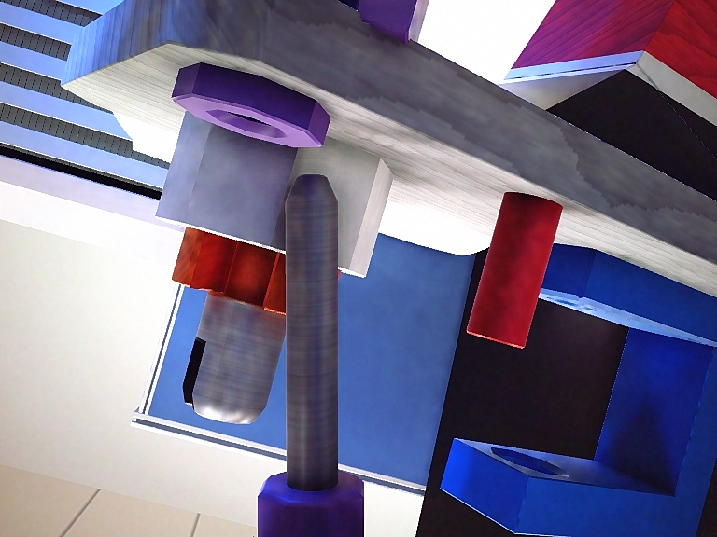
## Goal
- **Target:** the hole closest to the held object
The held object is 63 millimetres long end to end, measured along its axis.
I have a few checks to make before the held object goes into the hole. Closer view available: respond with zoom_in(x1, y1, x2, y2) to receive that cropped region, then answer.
zoom_in(100, 10, 500, 410)
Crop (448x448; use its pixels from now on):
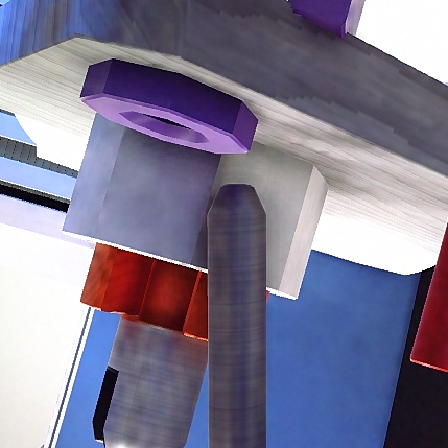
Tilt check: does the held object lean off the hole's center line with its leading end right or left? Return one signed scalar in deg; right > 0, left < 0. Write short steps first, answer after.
Leading end at [237, 184]
20 mm back along its center line: [237, 353]
If it were straight, that would be at [190, 348]
The difference has a component of 46.9 px right
At about 8.44 px/mm, that's 46.9 / 8.44 = 5.6 mm
Its rear end leans asin(5.6 / 20) = 16° that way, so its leading end points left
Final answer: -16
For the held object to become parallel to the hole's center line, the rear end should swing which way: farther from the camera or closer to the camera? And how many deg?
3° closer
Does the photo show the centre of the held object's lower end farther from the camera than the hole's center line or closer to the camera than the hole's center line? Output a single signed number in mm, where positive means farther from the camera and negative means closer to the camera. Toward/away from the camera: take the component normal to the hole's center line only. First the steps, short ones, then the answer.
Leading end at [237, 184], hole at [165, 127]
Gap along the axis ≈ 3.3 mm
Pushed straight in, it lands at [244, 158]
Its miss has a component of 6.1 px farther from the camera
Scale that way ≈ 1.44 px/mm
Offset = 6.1 / 1.44 = 4.2 mm
Final answer: 4.2
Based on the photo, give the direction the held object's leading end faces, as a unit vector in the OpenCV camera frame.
[0.00, -1.00, -0.06]
